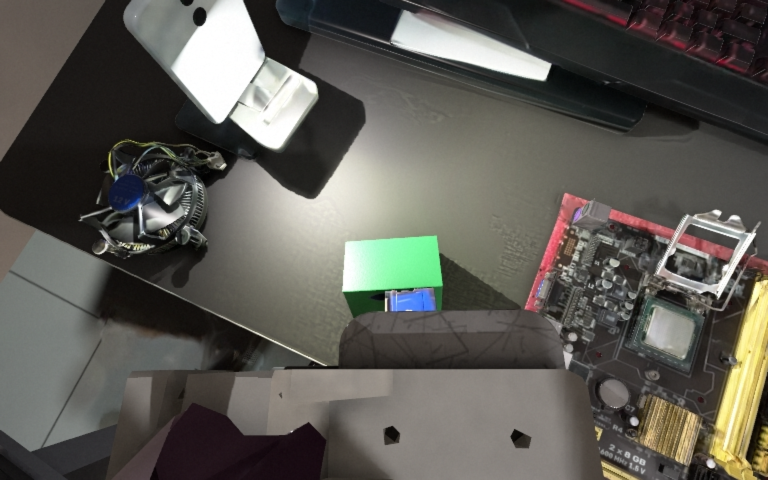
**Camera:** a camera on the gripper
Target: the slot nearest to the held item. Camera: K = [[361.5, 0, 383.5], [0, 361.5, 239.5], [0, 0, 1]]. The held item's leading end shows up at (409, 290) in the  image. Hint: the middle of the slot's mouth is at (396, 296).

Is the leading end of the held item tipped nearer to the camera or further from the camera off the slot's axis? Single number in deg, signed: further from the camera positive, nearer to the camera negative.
+14.5
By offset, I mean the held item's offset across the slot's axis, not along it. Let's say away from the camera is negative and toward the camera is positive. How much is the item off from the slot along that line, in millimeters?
+13.0 mm
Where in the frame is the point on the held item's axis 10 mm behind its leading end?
(410, 302)
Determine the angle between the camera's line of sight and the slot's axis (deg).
62.2
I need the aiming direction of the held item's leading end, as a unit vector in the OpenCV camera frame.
[0.01, -0.63, 0.78]
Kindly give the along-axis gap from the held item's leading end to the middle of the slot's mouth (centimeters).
0.31
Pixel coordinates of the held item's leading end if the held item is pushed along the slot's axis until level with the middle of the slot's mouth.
(409, 286)
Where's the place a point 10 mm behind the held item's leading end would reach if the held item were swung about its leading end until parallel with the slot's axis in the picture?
(410, 304)
